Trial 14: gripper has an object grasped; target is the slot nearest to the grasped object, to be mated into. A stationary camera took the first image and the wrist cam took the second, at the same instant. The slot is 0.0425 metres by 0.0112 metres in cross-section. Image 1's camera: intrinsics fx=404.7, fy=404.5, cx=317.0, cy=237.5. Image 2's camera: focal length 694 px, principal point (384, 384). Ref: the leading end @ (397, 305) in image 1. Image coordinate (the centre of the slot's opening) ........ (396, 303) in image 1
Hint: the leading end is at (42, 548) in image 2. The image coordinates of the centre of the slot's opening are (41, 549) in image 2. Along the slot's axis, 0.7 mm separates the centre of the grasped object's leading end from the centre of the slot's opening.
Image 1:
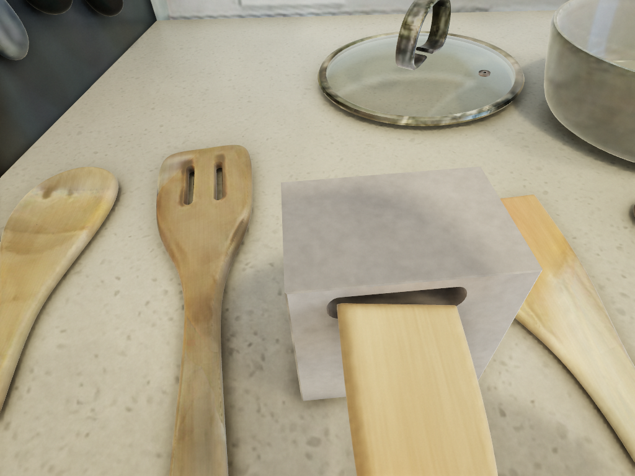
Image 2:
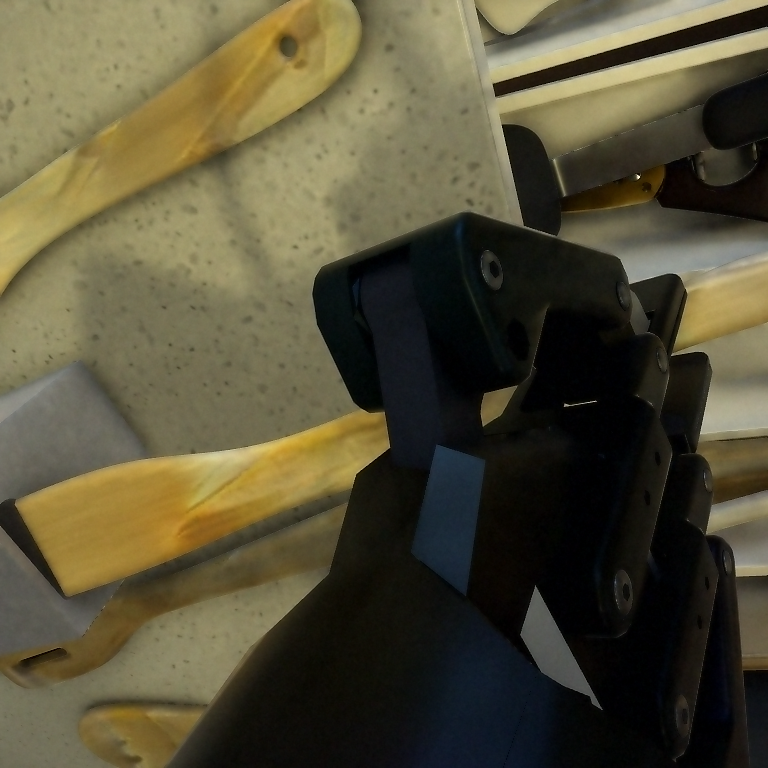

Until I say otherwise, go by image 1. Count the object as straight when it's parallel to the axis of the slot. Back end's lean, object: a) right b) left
b
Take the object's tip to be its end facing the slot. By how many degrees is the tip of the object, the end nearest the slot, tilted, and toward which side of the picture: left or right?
2° to the right
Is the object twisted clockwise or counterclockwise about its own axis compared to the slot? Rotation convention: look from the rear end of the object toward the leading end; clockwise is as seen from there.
Clockwise
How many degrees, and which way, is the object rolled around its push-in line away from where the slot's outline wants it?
13° clockwise.
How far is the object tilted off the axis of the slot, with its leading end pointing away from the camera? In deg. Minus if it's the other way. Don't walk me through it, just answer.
-8
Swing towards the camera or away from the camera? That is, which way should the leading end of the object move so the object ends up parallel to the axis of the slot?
Away
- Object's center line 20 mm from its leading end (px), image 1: (412, 372)
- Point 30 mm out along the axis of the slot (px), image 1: (422, 403)
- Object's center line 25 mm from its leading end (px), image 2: (100, 526)
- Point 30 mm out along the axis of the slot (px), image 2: (104, 531)
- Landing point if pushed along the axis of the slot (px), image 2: (41, 549)
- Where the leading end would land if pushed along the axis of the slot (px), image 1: (397, 303)
